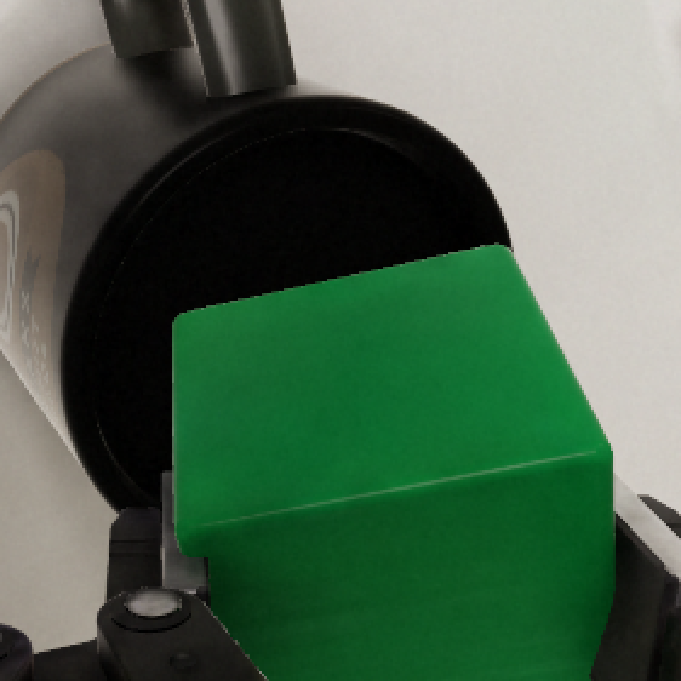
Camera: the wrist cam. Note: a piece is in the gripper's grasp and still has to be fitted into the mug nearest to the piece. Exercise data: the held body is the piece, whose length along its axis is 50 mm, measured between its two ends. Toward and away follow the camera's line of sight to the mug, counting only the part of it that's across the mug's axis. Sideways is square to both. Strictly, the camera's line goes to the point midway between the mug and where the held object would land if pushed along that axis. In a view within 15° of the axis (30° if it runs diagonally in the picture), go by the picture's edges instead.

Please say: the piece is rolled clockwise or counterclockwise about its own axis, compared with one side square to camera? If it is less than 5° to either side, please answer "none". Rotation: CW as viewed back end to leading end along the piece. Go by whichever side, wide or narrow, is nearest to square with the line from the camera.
none
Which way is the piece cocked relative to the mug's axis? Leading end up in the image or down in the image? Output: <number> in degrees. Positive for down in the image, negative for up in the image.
-21
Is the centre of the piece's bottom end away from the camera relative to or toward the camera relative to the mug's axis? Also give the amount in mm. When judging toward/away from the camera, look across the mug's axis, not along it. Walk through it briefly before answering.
Leading end at (358, 408), mug at (307, 357)
Gap along the axis ≈ 21.8 mm
Pushed straight in, it lands at (300, 362)
Its miss has a component of 2.1 px toward the camera
Scale that way ≈ 4.82 px/mm
Offset = 2.1 / 4.82 = 0.4 mm
Answer: Toward, 0.4 mm
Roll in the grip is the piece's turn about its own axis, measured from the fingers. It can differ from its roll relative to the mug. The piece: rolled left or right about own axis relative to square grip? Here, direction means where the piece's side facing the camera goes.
Left
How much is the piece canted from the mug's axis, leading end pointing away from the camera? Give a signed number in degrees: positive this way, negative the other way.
6
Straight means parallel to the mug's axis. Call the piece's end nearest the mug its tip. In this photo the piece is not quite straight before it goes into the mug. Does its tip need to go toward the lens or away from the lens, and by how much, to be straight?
Toward the lens, 6°
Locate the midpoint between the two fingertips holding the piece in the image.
(375, 520)
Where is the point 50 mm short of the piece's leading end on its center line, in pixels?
(413, 641)
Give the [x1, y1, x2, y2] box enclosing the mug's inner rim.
[92, 128, 501, 552]
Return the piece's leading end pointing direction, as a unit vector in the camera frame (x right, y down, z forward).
[0.02, -0.62, 0.79]
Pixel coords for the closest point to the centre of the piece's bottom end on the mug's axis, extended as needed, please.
(365, 402)
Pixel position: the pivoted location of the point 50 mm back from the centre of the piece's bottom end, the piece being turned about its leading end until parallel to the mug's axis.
(550, 561)
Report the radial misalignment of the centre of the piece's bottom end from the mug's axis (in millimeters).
1.5 mm
